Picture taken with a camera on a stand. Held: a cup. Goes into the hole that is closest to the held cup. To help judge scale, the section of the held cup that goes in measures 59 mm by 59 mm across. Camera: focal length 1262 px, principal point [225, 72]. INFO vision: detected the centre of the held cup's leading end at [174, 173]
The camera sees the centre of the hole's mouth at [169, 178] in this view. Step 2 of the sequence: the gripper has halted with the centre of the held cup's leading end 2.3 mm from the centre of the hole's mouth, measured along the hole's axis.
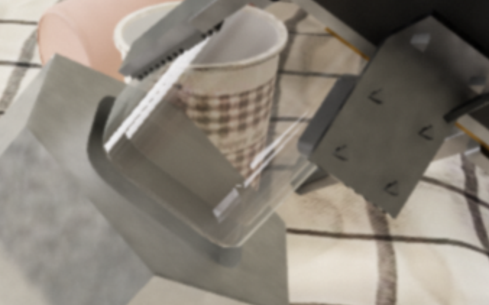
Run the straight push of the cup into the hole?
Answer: Not yet. Roll the cup 3.2 deg counterclockwise, as seen from its rear end. Then slide it straight in.
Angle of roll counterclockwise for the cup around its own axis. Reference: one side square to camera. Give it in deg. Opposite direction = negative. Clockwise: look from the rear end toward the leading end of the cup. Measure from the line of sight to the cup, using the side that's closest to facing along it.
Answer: 11.5
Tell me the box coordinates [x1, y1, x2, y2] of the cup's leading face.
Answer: [93, 92, 243, 262]
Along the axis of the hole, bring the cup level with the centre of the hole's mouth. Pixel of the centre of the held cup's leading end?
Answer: [169, 177]
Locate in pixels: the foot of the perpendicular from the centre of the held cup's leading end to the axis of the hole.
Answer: [173, 173]
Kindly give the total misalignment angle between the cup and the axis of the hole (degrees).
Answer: 1.2 deg
